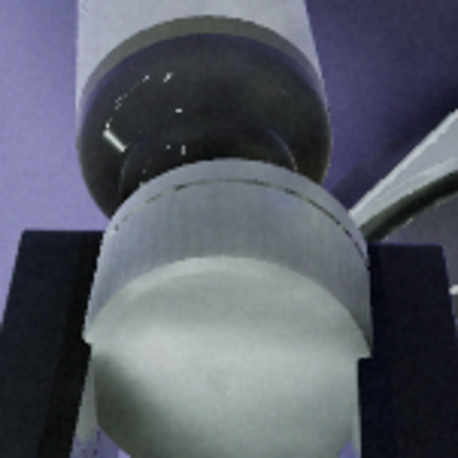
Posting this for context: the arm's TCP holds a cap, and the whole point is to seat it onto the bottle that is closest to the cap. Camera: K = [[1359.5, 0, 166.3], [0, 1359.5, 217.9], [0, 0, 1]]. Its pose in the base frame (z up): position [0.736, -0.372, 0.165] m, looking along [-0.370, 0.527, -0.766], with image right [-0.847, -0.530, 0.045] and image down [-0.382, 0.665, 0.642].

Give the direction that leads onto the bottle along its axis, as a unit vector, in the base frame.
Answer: [0.00, 0.00, -1.00]

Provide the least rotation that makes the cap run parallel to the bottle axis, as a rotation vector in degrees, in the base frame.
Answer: [-4, -11, 0]

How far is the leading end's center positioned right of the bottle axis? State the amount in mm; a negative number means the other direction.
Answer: 1.2

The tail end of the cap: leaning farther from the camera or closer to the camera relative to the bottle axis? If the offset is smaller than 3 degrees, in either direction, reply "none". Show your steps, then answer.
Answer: Leading end at [233, 277]
10 mm back along its center line: [227, 352]
If it were straight, that would be at [244, 368]
The difference has a component of 16.2 px closer to the camera
At about 9.51 px/mm, that's 16.2 / 9.51 = 1.7 mm
Its tail end leans asin(1.7 / 10) = 10° that way, so its leading end points farther from the camera
Final answer: closer

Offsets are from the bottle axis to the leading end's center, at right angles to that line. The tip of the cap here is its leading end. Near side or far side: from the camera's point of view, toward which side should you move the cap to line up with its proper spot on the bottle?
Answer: Far side

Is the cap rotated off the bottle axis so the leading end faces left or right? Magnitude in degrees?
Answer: 6 degrees right

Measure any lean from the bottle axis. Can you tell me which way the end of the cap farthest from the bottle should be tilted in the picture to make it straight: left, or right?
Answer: Right

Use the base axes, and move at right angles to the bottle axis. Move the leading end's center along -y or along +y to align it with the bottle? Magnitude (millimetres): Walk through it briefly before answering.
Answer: Move right ≈ -1.2 mm, along [-0.78, -0.62, 0.00]
Move farther from the camera ≈ 4.3 mm, along [-0.62, 0.78, 0.00]
y: -1.2 × -0.62 + 4.3 × 0.78 = 4.1 mm
Final answer: 4.1 mm +y

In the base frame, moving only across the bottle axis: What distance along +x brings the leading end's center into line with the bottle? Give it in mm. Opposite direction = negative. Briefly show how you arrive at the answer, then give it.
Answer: Move right ≈ -1.2 mm, along [-0.78, -0.62, 0.00]
Move farther from the camera ≈ 4.3 mm, along [-0.62, 0.78, 0.00]
x: -1.2 × -0.78 + 4.3 × -0.62 = -1.7 mm
Final answer: -1.7
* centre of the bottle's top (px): [212, 217]
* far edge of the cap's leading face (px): [243, 385]
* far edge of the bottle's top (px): [220, 284]
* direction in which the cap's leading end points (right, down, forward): [0.08, -0.51, 0.86]
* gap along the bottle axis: 12.7 mm
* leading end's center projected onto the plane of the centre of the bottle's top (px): [221, 177]
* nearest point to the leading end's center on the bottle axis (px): [223, 317]
